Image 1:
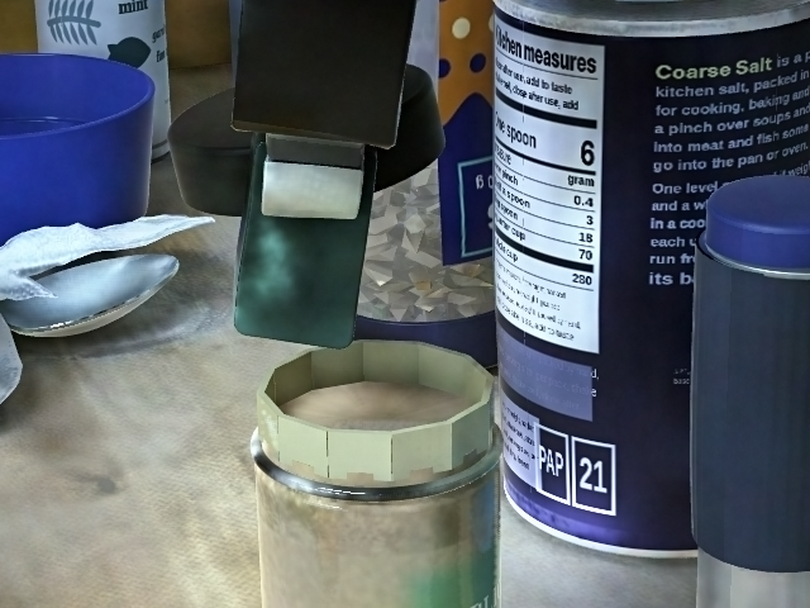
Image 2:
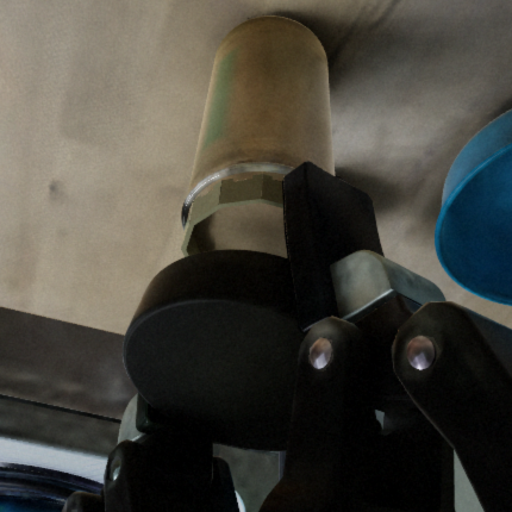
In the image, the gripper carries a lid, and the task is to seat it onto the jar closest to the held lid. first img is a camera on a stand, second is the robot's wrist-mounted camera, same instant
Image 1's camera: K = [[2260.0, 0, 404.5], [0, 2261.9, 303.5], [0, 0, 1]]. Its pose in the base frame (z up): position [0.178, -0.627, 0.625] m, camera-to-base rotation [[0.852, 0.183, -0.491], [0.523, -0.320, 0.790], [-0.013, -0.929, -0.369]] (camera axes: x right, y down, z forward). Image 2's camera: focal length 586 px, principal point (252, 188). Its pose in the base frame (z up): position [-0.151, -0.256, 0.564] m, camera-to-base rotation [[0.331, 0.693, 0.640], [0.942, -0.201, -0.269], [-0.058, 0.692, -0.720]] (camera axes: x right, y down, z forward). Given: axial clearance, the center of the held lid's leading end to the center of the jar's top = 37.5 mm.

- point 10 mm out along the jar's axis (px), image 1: (374, 335)
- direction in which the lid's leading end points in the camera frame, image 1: [0.19, 0.91, 0.37]

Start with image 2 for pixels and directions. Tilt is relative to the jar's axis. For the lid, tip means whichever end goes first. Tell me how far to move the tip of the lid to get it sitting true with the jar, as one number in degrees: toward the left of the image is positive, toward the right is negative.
8°

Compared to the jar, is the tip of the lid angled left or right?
Right.
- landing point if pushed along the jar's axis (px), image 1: (319, 355)
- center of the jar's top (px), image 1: (375, 384)

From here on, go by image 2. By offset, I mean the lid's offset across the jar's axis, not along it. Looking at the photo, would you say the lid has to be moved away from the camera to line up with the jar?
Yes

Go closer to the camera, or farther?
Farther.
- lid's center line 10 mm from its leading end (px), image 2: (243, 371)
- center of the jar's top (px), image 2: (258, 253)

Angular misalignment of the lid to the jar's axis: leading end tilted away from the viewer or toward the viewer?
away

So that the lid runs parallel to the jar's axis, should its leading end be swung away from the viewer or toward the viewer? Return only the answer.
toward
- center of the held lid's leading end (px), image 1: (314, 169)
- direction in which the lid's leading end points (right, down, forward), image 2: [0.20, -0.60, 0.78]
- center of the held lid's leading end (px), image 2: (252, 332)
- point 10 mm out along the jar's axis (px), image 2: (256, 282)
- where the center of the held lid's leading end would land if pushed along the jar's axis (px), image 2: (261, 209)
